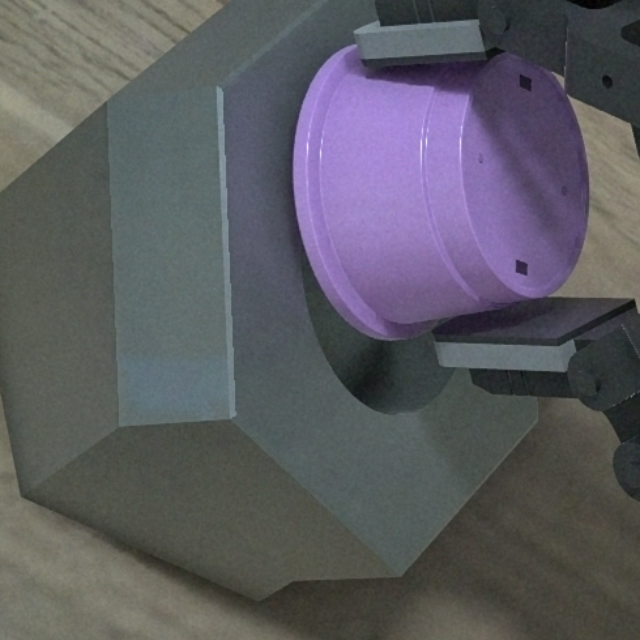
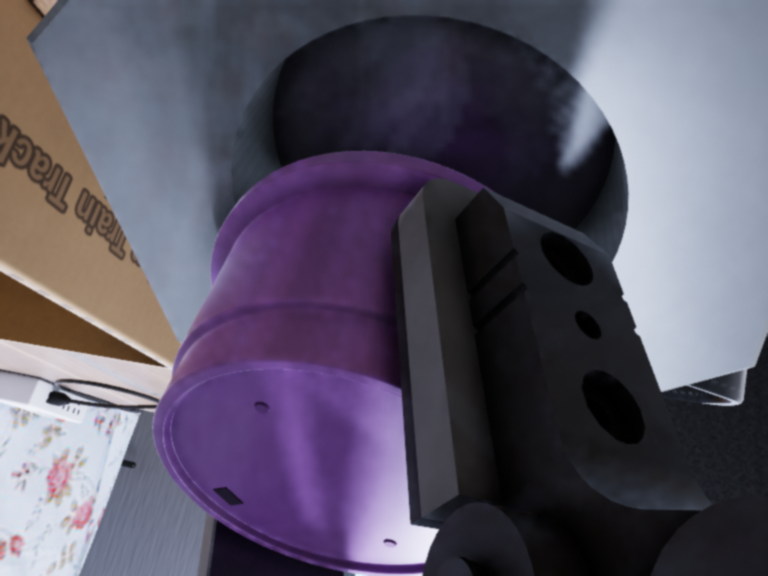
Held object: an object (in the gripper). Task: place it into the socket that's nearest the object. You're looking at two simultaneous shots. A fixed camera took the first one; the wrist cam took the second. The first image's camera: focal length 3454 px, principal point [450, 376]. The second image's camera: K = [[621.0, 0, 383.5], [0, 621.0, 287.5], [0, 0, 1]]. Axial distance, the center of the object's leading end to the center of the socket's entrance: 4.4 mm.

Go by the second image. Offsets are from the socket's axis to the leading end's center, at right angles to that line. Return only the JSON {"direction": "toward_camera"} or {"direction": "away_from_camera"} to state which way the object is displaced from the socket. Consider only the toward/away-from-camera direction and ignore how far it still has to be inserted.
{"direction": "away_from_camera"}
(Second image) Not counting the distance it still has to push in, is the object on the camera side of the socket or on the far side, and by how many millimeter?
On the far side, 16.2 mm.
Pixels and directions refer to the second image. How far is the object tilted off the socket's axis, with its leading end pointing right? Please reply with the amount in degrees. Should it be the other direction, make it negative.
1
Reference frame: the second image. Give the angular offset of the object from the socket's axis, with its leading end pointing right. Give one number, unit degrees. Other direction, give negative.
1
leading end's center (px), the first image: [377, 192]
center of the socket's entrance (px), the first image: [389, 263]
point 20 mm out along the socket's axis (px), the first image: [474, 255]
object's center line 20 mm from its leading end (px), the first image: [464, 181]
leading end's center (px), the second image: [384, 306]
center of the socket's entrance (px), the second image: [419, 217]
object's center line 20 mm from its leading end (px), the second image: [356, 400]
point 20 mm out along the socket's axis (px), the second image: [397, 306]
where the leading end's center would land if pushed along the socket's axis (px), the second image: [389, 289]
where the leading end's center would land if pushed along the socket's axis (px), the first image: [359, 194]
